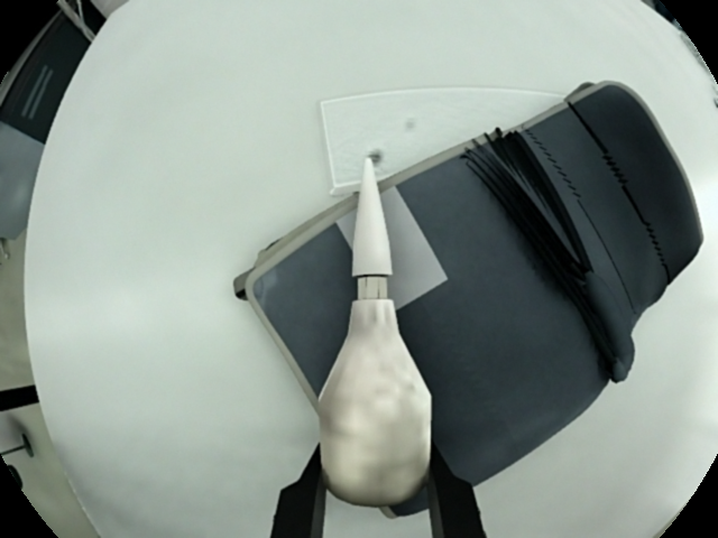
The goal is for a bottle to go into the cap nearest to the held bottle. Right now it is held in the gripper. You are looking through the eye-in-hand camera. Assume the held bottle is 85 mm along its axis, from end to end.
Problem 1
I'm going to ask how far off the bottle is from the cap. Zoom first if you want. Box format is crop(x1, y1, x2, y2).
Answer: crop(290, 220, 450, 380)
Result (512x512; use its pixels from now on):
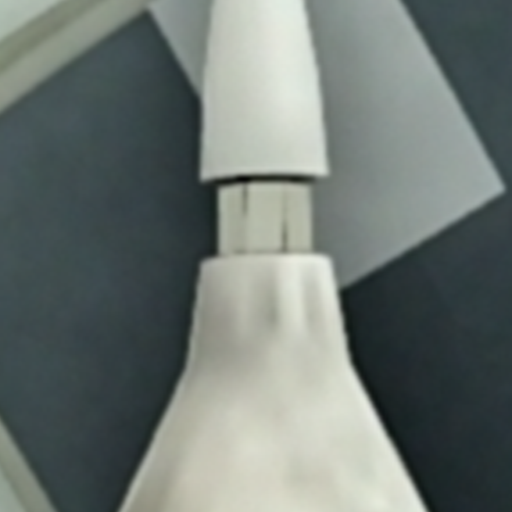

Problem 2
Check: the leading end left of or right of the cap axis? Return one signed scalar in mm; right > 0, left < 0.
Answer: -0.1

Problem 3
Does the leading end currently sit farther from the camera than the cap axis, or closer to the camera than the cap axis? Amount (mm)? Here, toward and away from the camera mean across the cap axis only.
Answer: Unclear from this view: probably between 18.0 mm closer and 5.0 mm farther. A closer look or another angle would help.

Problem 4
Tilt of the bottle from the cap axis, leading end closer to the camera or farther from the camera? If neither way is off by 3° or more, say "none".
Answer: Farther

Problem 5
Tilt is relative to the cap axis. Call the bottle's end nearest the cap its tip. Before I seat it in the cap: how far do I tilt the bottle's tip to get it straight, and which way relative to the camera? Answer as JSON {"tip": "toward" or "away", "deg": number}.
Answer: {"tip": "toward", "deg": 8}

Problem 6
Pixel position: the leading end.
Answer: [264, 191]

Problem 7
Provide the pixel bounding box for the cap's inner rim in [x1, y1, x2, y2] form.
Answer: [211, 174, 318, 184]

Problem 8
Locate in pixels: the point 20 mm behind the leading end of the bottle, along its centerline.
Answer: [268, 352]

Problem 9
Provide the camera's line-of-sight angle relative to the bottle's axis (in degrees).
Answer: 78

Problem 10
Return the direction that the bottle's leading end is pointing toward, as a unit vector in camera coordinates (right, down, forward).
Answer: [-0.02, -0.97, 0.24]

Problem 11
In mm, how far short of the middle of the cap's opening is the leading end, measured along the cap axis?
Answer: 1.4 mm

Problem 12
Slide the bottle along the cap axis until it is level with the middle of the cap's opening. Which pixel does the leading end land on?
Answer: [263, 179]

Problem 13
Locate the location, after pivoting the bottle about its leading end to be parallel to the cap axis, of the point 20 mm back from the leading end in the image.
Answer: [269, 351]
